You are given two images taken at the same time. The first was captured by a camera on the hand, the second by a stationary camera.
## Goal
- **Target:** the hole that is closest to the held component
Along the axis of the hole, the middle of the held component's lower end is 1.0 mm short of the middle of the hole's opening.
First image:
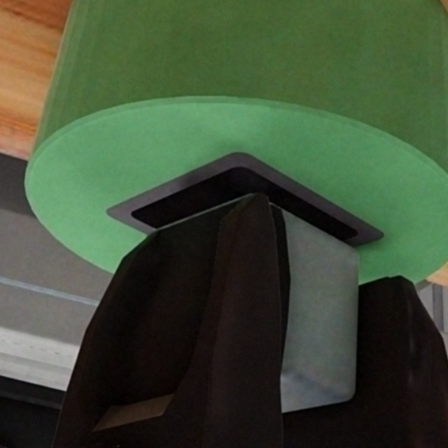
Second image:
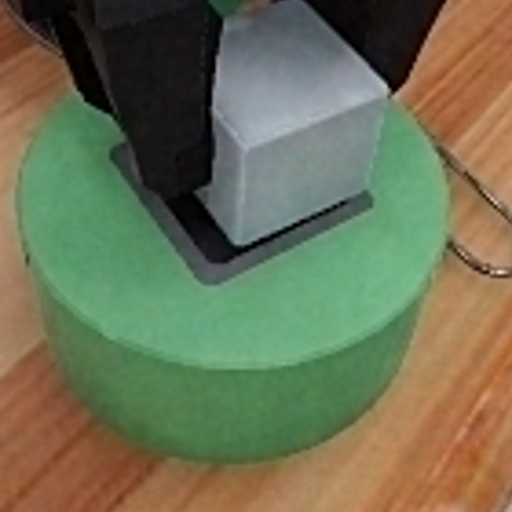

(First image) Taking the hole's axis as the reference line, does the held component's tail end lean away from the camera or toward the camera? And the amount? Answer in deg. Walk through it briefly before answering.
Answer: Leading end at (252, 239)
10 mm back along its center line: (246, 300)
If it were straight, that would be at (246, 299)
The difference has a component of 0.5 px away from the camera
At about 2.53 px/mm, that's 0.5 / 2.53 = 0.2 mm
Its tail end leans asin(0.2 / 10) = 1° that way, so its leading end points toward the camera
=> Away, 1 degree

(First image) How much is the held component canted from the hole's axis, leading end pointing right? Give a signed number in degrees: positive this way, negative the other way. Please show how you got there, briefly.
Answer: Leading end at (252, 239)
10 mm back along its center line: (246, 300)
If it were straight, that would be at (246, 299)
The difference has a component of 0.3 px right
At about 6.6 px/mm, that's 0.3 / 6.6 = 0.0 mm
Its tail end leans asin(0.0 / 10) = 0° that way
=> 0

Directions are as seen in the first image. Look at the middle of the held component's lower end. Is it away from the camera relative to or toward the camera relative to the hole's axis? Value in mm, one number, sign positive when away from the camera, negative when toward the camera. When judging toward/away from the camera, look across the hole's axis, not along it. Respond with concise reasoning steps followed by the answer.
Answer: The first image: leading end at (252, 239), hole at (243, 223)
The second image: leading end at (263, 169), hole at (242, 176)
Let g be the gap along the axis, d the offset away from the first image's camera, and s the offset to the right in the first image
s ≈ 1.7 mm
In the first image it looks 2.2 mm out along the axis: 0.9 g + 0.44 d = 2.2
In the second image it looks 3.3 mm across the axis (right is positive): 0.97 d + 0.24 s = 3.3
Solving: g = 1.0 mm, d = 3.0 mm
=> 3.0

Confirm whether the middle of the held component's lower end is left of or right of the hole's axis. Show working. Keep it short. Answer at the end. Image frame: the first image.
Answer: Leading end at (252, 239), hole at (243, 223)
Gap along the axis ≈ 1.0 mm
Pushed straight in, it lands at (252, 233)
Its miss has a component of 10.5 px right
Scale that way ≈ 6.35 px/mm
Offset = 10.5 / 6.35 = 1.7 mm
=> Right
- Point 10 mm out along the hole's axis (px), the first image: (236, 284)
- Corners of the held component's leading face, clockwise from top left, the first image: (142, 229), (253, 187), (363, 248), (251, 281)
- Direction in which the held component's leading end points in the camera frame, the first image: [0.09, -0.80, 0.59]
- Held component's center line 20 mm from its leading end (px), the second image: (274, 77)
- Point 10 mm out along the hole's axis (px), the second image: (244, 133)
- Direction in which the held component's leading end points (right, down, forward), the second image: [-0.17, 0.65, 0.74]
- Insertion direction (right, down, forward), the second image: [-0.15, 0.65, 0.74]
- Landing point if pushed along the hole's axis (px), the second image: (262, 173)
